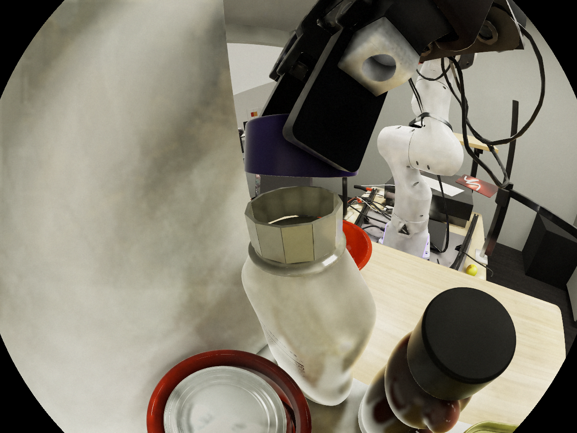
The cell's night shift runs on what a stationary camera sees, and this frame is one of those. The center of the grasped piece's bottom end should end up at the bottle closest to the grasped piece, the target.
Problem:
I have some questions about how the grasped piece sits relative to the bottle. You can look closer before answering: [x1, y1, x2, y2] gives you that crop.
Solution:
[200, 110, 420, 330]
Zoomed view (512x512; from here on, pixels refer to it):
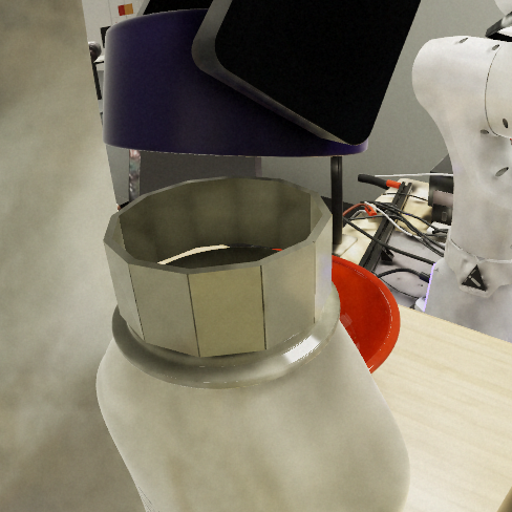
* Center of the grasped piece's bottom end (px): [237, 142]
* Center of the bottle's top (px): [216, 214]
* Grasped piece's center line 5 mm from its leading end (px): [237, 110]
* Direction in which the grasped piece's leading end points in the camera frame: [-0.01, 0.95, 0.30]
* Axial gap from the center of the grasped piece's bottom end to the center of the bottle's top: 10.6 mm
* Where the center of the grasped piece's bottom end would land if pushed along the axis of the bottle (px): [242, 204]
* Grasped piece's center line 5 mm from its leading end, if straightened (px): [234, 111]
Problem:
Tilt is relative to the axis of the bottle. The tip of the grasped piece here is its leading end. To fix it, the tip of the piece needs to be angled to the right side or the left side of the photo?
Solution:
It needs to be angled to the right side.
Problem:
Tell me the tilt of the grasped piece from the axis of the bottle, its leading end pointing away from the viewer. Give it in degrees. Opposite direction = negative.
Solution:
-11
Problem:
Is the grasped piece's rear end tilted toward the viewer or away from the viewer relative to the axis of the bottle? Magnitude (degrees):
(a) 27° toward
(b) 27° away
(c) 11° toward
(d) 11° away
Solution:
d
